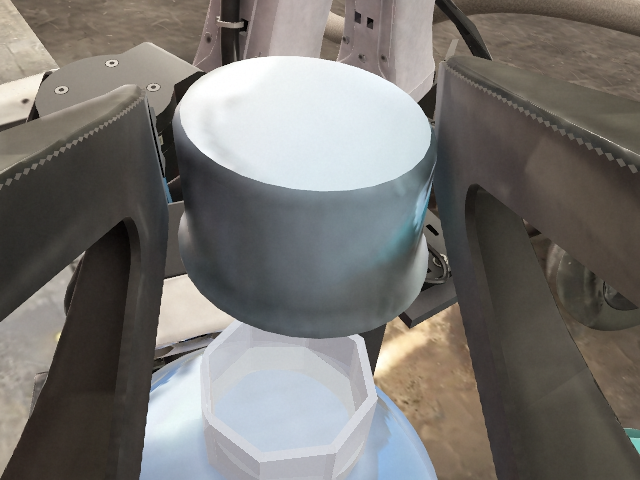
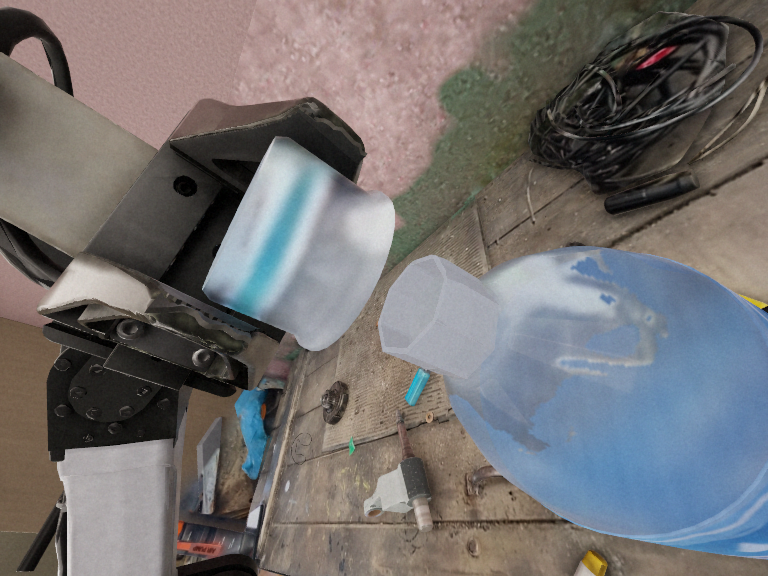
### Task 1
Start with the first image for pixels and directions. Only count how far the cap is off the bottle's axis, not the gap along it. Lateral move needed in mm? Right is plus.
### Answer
-0.7 mm

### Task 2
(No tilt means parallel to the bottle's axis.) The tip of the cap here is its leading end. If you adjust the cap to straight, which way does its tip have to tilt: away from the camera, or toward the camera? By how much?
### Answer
Away from the camera, 4 degrees

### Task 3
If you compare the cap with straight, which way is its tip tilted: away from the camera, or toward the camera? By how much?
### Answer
Toward the camera, 4 degrees

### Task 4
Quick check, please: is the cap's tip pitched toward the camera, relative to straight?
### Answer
Yes

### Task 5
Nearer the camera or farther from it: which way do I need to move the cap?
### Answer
Nearer the camera.

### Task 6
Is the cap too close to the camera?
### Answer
No.

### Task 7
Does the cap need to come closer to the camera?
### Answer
Yes.
